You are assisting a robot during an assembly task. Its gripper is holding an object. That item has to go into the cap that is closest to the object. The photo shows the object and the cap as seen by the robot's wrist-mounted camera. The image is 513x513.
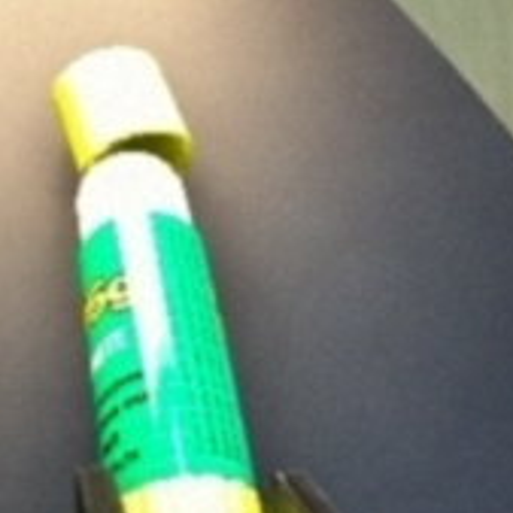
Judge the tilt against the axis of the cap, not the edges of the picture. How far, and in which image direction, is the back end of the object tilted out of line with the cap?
6° to the left
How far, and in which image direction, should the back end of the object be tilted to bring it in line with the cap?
6° to the right
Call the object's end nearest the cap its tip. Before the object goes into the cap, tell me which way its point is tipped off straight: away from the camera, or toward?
Away
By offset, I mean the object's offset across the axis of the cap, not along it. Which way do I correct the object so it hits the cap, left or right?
right
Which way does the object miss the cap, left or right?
left
